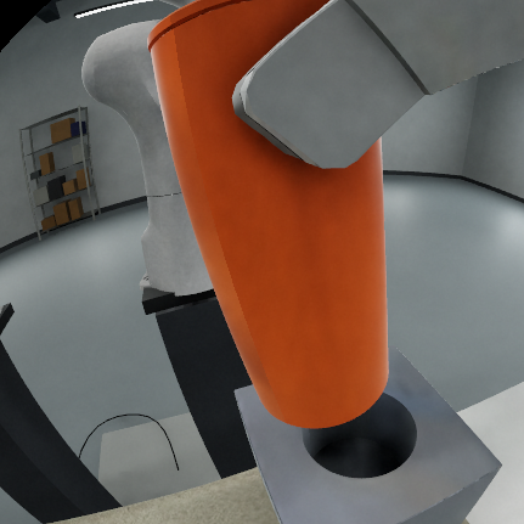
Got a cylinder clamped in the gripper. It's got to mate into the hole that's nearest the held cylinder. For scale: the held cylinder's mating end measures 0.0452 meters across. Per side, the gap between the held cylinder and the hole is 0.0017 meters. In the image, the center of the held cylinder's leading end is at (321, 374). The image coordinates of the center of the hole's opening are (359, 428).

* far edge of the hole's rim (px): (359, 387)
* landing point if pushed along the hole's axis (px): (323, 436)
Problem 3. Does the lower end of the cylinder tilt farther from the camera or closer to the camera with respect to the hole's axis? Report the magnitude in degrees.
5° farther
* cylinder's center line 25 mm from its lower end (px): (308, 315)
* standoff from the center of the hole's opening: 35 mm
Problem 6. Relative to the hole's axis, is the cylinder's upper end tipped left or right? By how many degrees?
8° left
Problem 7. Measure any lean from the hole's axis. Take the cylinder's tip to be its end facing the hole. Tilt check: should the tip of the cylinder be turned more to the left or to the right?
left
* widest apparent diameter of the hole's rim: 116 px
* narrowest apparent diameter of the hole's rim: 90 px
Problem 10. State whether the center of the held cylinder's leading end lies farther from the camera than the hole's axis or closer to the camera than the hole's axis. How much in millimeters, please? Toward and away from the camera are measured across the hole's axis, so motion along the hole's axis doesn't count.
5 mm closer
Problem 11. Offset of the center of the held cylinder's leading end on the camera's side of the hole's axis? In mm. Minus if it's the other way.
5
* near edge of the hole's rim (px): (360, 479)
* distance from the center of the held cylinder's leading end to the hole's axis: 16 mm
